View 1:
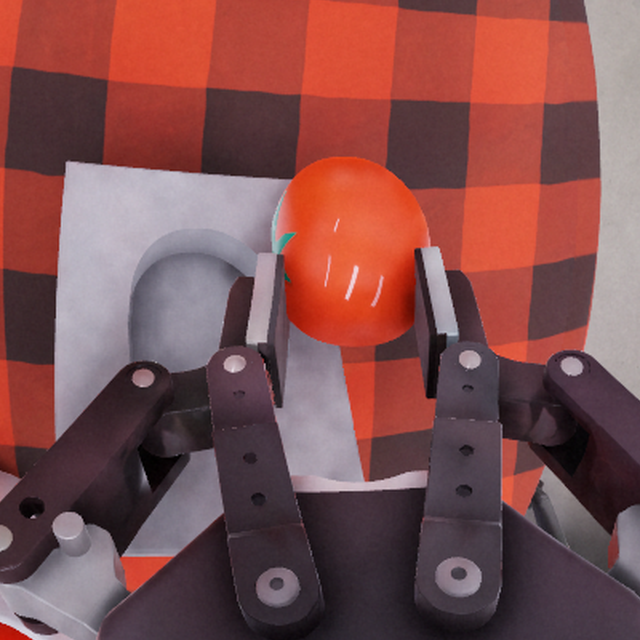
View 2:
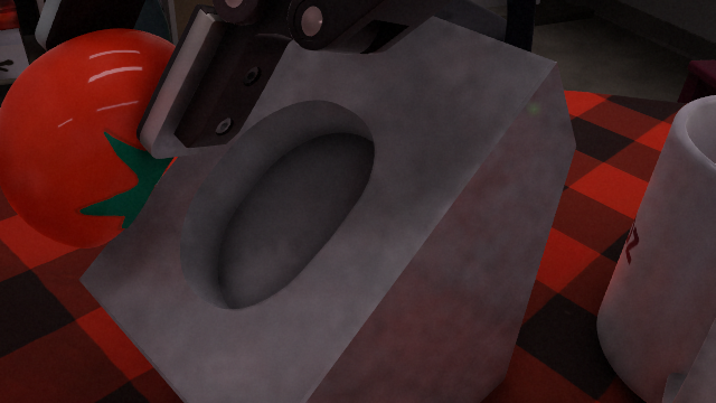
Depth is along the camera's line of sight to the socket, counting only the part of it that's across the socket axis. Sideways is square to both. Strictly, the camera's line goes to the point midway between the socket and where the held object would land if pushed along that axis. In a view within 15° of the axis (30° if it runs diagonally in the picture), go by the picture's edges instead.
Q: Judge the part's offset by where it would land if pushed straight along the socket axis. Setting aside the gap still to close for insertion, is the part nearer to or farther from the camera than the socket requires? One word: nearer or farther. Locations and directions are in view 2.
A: farther

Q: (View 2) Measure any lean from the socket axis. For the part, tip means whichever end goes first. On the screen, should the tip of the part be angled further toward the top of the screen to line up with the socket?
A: No
